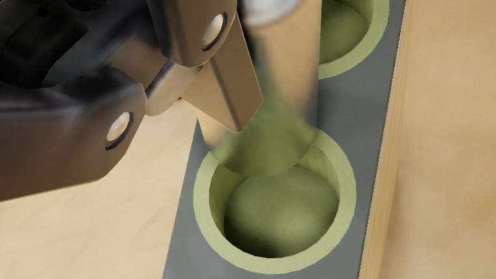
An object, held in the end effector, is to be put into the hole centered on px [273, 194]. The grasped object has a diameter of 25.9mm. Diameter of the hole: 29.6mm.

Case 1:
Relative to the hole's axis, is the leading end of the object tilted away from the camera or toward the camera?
away
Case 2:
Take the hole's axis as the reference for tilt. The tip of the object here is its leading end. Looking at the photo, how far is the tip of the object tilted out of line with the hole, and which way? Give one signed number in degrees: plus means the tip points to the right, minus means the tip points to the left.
-3°
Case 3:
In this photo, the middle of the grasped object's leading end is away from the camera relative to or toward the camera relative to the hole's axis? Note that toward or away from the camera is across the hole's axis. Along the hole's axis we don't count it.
away
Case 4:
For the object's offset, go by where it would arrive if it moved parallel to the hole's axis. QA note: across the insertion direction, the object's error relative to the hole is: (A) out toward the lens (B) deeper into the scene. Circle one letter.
B
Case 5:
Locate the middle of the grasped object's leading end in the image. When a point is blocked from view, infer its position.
[259, 124]
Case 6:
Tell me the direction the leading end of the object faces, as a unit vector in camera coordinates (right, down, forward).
[0.08, 0.25, 0.97]
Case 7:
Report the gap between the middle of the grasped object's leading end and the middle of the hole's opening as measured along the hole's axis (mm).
1 mm
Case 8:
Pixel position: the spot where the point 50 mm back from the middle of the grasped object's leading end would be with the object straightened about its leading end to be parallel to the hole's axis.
[229, 30]
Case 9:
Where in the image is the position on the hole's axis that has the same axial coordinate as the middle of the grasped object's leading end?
[273, 192]
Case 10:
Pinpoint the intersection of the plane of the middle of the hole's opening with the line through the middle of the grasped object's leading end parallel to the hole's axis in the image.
[259, 127]
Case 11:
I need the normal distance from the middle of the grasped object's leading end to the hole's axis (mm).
17 mm
